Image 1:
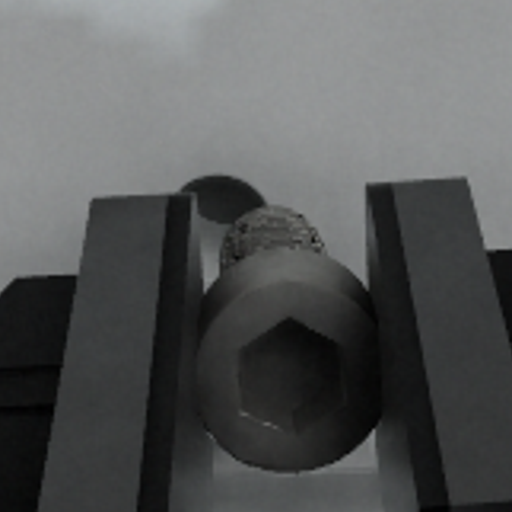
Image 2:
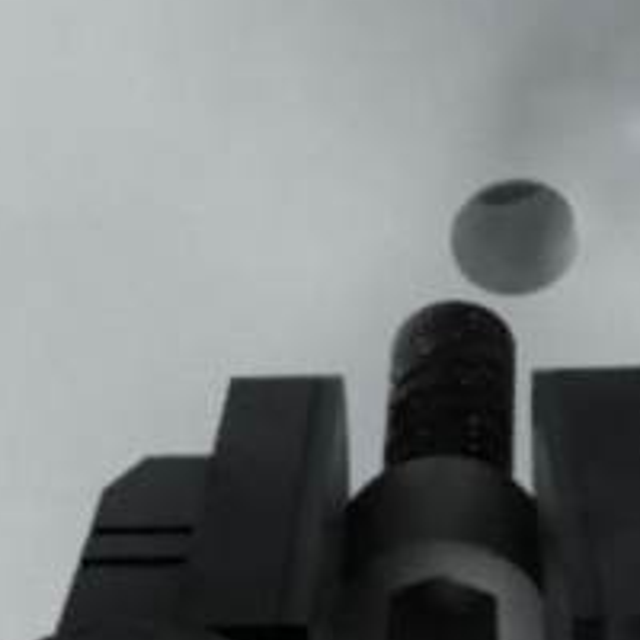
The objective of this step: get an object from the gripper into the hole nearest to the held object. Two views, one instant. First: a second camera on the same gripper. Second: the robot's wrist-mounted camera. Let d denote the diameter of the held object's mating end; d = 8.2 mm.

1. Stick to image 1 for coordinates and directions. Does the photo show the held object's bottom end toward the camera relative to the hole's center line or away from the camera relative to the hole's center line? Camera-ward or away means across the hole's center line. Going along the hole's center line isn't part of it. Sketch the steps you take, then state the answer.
Image 1: leading end at (272, 258), hole at (217, 228)
Image 2: leading end at (453, 346), hole at (516, 238)
Let g be the gap along the axis, d the offset away from image 1's camera, and s the offset to the right in image 1
s ≈ 4.8 mm
In image 1 it looks 1.3 mm out along the axis: 0.34 g + 0.94 d - 0.04 s = 1.3
In image 2 it looks 6.4 mm out along the axis: 0.48 g - 0.82 d - 0.31 s = 6.4
Solving: g = 11.8 mm, d = -2.7 mm
Final answer: toward

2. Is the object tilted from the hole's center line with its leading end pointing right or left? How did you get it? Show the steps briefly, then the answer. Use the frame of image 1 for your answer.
Leading end at (272, 258)
20 mm back along its center line: (285, 338)
If it were straight, that would be at (259, 362)
The difference has a component of 21.8 px right
At about 14.81 px/mm, that's 21.8 / 14.81 = 1.5 mm
Its rear end leans asin(1.5 / 20) = 4° that way, so its leading end points left
Final answer: left

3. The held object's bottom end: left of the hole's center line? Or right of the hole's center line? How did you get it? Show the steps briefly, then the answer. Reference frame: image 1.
Leading end at (272, 258), hole at (217, 228)
Gap along the axis ≈ 11.8 mm
Pushed straight in, it lands at (279, 207)
Its miss has a component of 57.2 px right
Scale that way ≈ 12.03 px/mm
Offset = 57.2 / 12.03 = 4.8 mm
Final answer: right

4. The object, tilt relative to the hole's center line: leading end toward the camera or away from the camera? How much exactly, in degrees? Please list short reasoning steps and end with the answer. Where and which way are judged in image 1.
Leading end at (272, 258)
20 mm back along its center line: (285, 338)
If it were straight, that would be at (259, 362)
The difference has a component of 27.2 px toward the camera
At about 13.99 px/mm, that's 27.2 / 13.99 = 1.9 mm
Its rear end leans asin(1.9 / 20) = 5° that way, so its leading end points away from the camera
Final answer: 5 degrees away

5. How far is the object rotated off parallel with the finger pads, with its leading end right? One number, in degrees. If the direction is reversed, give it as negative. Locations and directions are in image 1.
-3
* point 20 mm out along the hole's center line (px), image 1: (198, 321)
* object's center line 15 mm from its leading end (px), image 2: (447, 484)
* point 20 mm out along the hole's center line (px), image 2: (542, 385)
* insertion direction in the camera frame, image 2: [-0.03, -0.52, 0.86]
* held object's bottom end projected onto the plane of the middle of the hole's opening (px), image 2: (443, 262)
